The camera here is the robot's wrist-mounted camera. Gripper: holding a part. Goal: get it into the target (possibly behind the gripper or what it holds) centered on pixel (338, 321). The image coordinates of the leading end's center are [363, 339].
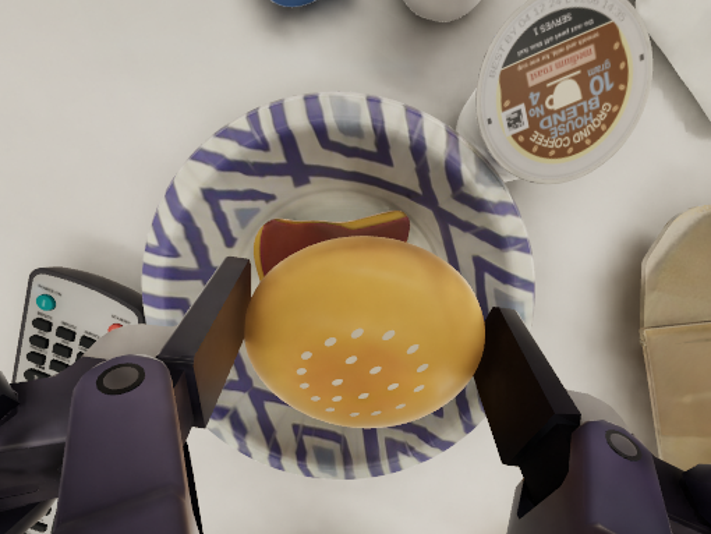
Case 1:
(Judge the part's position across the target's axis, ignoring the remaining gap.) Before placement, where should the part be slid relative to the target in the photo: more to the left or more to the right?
It should be slid more to the left.
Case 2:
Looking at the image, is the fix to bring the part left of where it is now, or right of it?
The fix is to bring it left.
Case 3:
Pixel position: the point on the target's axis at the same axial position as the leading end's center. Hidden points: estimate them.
[334, 338]
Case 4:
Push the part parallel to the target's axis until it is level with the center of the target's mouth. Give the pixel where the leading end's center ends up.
[362, 321]
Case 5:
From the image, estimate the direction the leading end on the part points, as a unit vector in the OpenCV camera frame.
[0.02, -0.67, 0.75]
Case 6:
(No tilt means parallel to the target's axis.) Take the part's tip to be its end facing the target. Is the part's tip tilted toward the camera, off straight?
Yes.
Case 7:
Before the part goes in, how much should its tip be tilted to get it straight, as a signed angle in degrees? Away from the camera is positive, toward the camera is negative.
+25°
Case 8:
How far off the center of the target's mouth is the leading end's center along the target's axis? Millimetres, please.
20.0 mm
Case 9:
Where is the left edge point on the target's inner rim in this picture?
[160, 303]
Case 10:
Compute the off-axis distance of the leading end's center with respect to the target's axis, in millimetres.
9.3 mm
